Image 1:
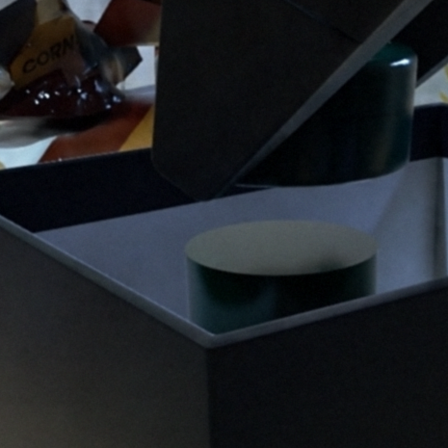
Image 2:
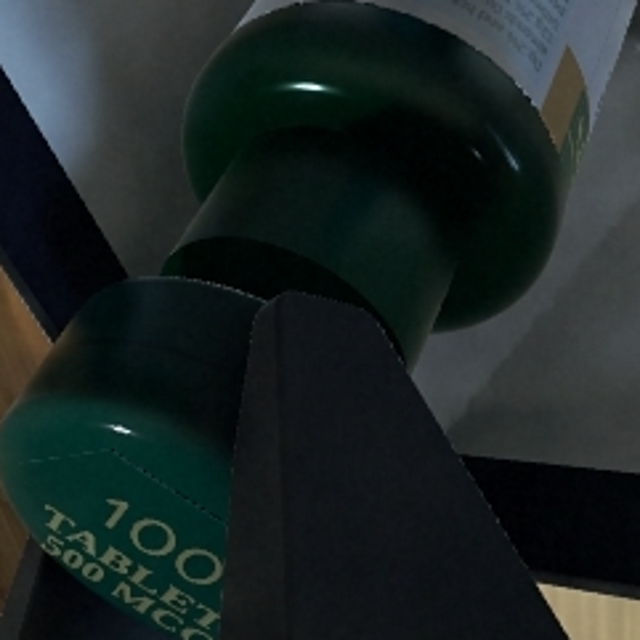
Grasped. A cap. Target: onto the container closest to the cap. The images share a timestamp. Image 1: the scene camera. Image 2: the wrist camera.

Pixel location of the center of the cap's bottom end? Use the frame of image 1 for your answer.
(282, 162)

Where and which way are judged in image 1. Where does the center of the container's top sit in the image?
(280, 244)

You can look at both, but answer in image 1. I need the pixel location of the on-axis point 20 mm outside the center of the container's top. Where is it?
(279, 119)

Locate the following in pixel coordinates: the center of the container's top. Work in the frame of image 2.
(277, 336)

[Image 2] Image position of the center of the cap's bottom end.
(238, 407)

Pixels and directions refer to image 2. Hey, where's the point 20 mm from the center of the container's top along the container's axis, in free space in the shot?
(201, 478)

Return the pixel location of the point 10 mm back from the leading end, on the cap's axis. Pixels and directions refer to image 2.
(198, 485)

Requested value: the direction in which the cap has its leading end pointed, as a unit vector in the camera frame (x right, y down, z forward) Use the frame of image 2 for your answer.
[0.42, -0.61, 0.67]

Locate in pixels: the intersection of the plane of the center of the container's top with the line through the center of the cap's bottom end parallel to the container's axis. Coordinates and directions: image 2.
(285, 319)

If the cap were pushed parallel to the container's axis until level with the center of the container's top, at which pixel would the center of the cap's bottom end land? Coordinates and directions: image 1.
(283, 238)

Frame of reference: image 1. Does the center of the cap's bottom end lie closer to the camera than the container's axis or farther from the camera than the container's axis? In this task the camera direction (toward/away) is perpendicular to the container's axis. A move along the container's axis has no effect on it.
farther

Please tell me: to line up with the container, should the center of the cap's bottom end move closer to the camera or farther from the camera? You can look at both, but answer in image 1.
closer

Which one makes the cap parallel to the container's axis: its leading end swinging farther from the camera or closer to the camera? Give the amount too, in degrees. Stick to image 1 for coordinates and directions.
1° farther

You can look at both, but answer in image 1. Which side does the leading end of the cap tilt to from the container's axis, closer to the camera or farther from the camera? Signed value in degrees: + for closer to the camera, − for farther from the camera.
1

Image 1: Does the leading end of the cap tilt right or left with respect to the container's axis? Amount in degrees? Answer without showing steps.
1° left

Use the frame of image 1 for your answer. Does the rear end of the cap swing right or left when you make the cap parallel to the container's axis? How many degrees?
1° left

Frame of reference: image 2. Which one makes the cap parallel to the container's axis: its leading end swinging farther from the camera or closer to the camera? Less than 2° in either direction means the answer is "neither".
neither

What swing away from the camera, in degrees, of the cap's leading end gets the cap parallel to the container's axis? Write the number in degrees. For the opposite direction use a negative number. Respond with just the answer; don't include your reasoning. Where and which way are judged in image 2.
-1
